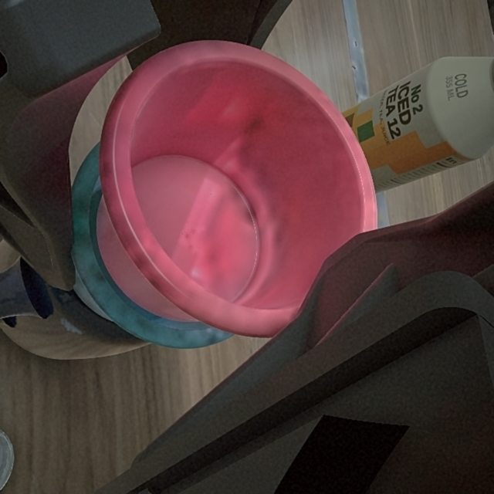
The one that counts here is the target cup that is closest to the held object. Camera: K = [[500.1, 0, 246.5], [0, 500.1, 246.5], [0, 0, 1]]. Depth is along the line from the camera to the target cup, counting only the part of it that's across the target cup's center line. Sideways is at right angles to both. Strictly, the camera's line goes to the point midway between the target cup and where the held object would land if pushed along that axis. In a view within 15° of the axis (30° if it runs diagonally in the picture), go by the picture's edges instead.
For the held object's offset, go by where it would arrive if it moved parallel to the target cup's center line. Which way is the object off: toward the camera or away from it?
Toward the camera, 6.8 mm.
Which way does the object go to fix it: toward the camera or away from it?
Away from the camera, 6.8 mm.
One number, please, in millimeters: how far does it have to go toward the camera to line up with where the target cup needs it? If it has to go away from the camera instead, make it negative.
-6.8 mm
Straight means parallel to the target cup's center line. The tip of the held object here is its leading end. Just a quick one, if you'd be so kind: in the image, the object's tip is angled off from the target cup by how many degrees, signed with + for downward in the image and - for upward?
+6°
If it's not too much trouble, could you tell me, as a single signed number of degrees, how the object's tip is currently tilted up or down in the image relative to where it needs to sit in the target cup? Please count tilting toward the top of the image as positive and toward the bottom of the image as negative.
-6°
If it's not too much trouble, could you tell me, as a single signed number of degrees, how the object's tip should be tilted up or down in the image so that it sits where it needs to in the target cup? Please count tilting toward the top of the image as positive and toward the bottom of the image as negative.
+6°
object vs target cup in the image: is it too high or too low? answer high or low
low
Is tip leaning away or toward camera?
away
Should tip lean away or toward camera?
toward
